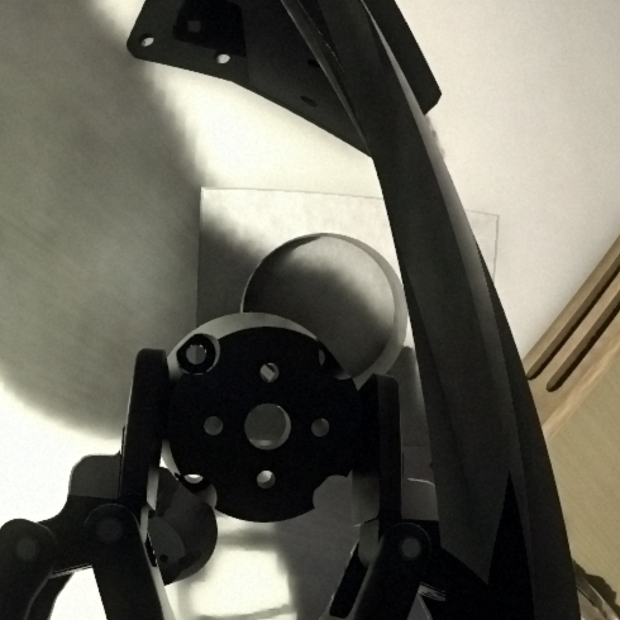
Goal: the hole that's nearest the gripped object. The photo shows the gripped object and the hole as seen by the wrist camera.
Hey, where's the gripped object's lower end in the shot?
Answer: (251, 413)

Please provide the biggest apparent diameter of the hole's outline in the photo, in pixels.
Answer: 168

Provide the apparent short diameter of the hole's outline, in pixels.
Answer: 166

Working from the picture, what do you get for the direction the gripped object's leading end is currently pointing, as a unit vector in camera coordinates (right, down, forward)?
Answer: [-0.13, -0.09, 0.99]

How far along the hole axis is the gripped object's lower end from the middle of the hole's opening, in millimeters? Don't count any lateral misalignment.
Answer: Can't tell exactly when looking along the axis: probably 24 to 44 mm. A side view would help.

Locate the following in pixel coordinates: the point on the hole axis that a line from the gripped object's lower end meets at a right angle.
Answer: (339, 331)

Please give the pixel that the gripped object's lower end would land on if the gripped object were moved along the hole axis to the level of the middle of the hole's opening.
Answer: (255, 385)

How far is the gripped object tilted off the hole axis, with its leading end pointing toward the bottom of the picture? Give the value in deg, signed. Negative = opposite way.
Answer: 11.6

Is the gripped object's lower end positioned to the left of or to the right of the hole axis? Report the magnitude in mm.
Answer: 26.3 mm left

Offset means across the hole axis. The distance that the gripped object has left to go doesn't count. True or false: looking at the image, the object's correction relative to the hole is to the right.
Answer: True

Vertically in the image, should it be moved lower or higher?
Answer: Higher

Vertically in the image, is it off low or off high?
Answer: Low

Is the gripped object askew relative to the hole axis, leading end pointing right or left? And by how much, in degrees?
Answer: 7.9° left

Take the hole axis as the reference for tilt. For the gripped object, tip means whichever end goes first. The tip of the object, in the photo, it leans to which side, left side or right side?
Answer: left
